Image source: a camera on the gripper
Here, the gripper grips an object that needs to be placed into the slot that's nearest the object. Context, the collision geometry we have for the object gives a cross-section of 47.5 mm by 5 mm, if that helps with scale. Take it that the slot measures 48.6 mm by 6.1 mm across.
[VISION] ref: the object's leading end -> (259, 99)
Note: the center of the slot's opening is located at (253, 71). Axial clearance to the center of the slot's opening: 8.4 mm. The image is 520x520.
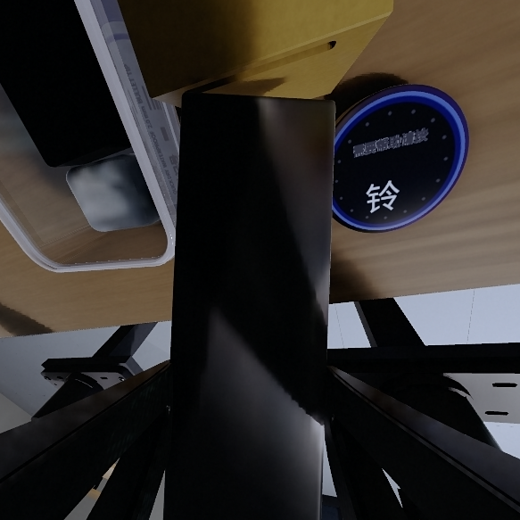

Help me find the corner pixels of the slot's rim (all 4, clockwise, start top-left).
(181, 92), (337, 39), (333, 48), (190, 96)
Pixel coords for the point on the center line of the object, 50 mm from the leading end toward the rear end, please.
(252, 258)
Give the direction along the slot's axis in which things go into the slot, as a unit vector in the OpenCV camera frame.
[-0.20, -0.89, -0.41]
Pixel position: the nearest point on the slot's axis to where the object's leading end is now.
(257, 103)
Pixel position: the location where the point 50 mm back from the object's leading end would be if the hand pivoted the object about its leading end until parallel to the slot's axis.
(279, 242)
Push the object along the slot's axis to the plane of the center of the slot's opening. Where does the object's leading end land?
(254, 65)
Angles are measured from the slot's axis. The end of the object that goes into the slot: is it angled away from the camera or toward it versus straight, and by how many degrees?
Away from the camera, 27°
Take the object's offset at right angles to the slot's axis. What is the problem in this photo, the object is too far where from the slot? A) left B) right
B
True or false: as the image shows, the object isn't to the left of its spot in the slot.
True
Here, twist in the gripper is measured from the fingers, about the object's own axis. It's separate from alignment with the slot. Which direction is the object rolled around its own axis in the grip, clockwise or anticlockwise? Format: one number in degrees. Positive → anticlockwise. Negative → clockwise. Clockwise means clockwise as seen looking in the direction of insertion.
-1
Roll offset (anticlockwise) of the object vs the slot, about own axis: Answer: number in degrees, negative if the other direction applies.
-15
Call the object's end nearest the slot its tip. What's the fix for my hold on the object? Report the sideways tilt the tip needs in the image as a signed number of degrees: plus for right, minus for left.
-10°
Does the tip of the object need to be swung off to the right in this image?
No.
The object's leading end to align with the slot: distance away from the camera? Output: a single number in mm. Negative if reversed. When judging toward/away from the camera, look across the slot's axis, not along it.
4.9
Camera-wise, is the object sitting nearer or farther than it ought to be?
nearer
